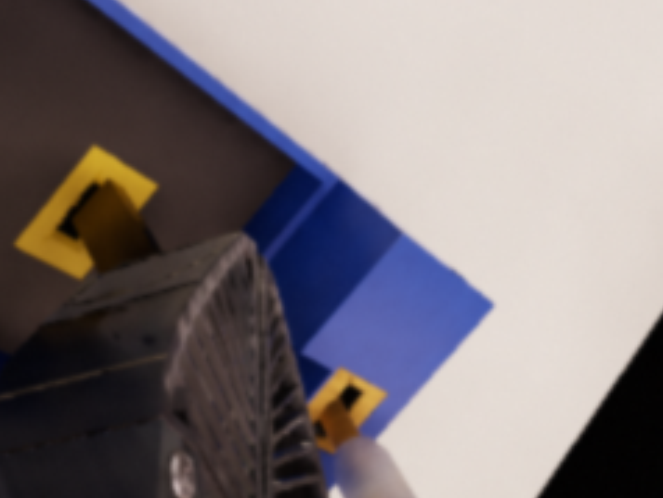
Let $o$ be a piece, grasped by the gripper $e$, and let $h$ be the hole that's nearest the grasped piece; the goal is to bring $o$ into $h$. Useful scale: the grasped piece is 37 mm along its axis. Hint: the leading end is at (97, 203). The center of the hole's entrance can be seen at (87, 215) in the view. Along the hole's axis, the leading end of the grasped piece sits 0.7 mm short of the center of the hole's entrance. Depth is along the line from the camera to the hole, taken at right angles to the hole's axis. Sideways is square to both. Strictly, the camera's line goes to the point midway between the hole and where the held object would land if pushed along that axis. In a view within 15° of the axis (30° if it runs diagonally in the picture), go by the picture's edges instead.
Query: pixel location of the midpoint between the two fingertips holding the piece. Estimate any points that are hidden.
(190, 270)

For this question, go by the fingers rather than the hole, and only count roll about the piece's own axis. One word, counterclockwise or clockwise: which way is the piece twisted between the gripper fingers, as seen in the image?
counterclockwise

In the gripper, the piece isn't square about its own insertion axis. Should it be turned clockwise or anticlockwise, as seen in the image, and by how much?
clockwise, 14.4°

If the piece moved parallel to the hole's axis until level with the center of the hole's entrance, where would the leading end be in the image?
(96, 201)

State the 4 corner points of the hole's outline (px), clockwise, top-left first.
(96, 179), (124, 196), (79, 250), (50, 234)

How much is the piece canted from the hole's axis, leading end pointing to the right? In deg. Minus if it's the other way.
-0.1

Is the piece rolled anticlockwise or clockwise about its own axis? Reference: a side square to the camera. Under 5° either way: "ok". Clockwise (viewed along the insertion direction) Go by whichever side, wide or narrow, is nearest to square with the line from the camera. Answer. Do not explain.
anticlockwise

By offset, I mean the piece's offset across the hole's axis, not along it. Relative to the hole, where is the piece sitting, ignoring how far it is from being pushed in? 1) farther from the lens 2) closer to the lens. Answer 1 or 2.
2

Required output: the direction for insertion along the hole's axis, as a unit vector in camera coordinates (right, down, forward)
[-0.37, -0.40, 0.84]

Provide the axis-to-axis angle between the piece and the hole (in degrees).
0.9°
